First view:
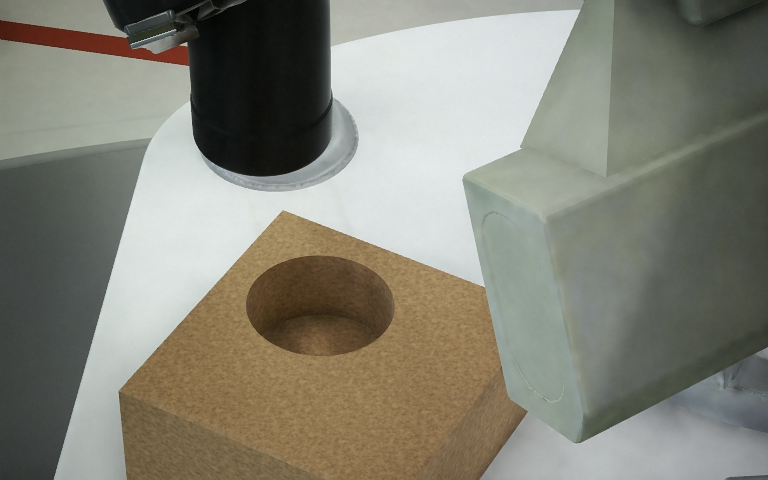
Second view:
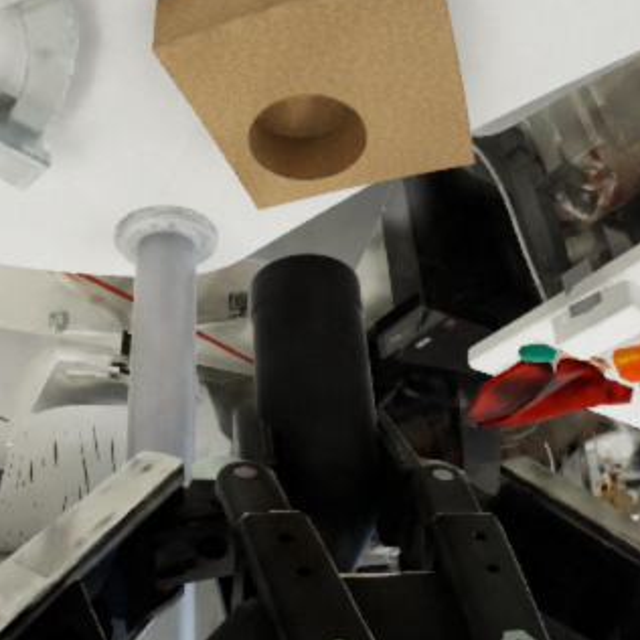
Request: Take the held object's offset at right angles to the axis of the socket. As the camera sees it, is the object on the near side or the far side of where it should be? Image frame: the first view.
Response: the far side
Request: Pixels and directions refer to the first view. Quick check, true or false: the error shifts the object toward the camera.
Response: False
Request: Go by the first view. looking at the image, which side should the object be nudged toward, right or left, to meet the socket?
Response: right
